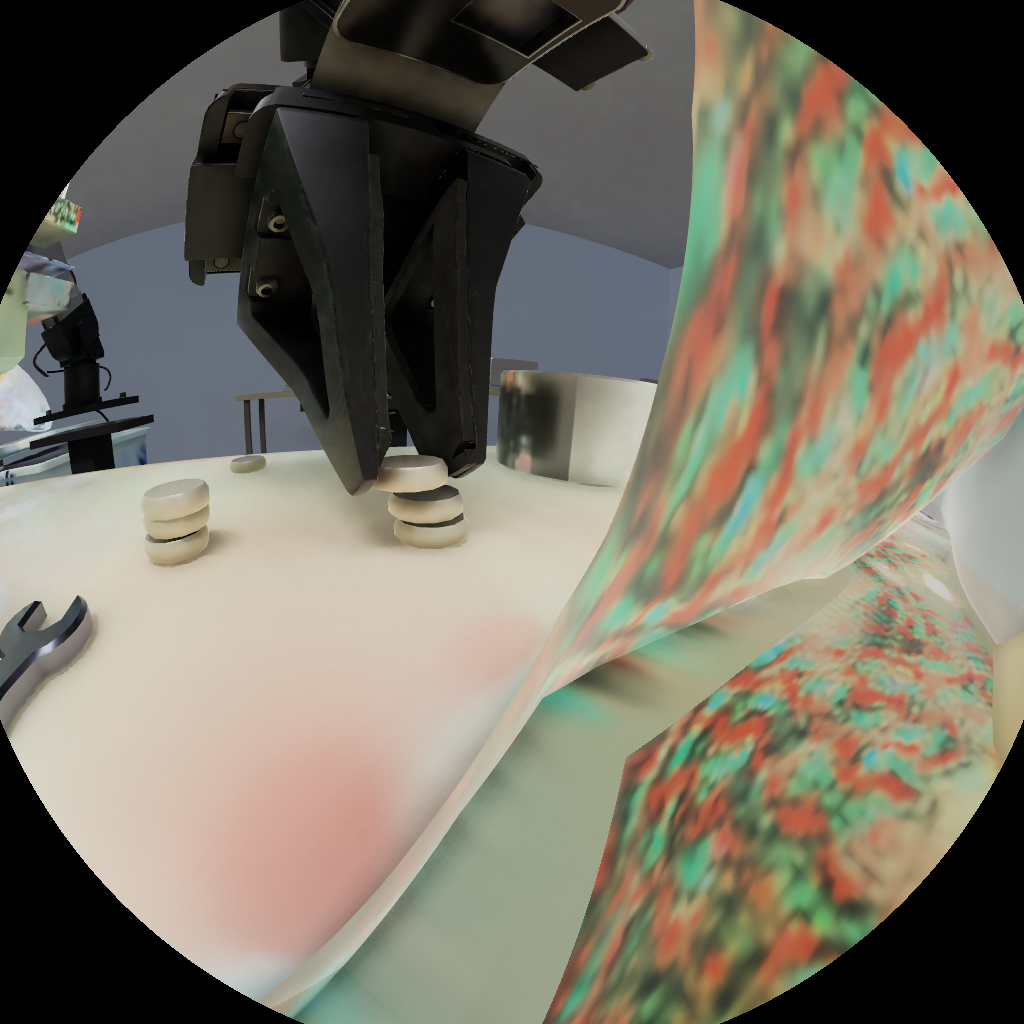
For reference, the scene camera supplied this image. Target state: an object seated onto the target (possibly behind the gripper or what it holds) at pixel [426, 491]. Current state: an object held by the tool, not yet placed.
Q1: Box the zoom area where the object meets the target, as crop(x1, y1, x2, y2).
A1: crop(330, 400, 530, 600)
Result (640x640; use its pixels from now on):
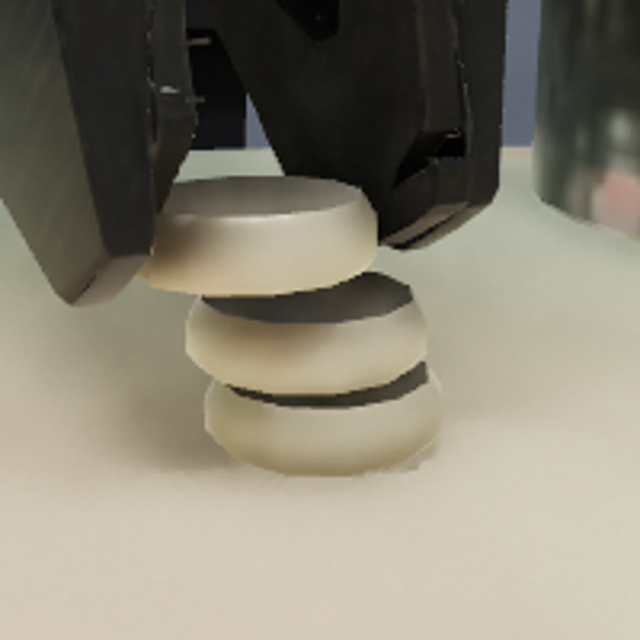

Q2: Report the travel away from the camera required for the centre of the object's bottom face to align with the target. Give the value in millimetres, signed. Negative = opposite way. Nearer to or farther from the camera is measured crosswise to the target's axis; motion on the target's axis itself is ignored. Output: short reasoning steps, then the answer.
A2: Leading end at (249,265), target at (307,292)
Gap along the axis ≈ 2.9 mm
Pushed straight on, it lands at (250,310)
Its miss has a component of 17.0 px towards the camera
Scale that way ≈ 4.37 px/mm
Offset = 17.0 / 4.37 = 3.9 mm
=> 3.9

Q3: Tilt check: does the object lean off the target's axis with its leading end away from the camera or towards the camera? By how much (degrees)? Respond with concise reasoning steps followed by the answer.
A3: If it were straight, the object would be seen about 75° from end-on
It's seen about 76° from end-on
Its back end leans 76 - 75 = 1° away from the camera, so its leading end points towards the camera
=> Towards, 1°

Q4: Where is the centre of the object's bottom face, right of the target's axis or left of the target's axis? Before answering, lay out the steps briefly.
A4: Leading end at (249,265), target at (307,292)
Gap along the axis ≈ 2.9 mm
Pushed straight on, it lands at (250,310)
Its miss has a component of 57.1 px left
Scale that way ≈ 15.37 px/mm
Offset = 57.1 / 15.37 = 3.7 mm
=> Left
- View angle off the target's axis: 74°
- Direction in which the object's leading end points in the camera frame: [-0.05, 0.95, 0.30]
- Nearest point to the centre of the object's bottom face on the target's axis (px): (307,250)
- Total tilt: 1°
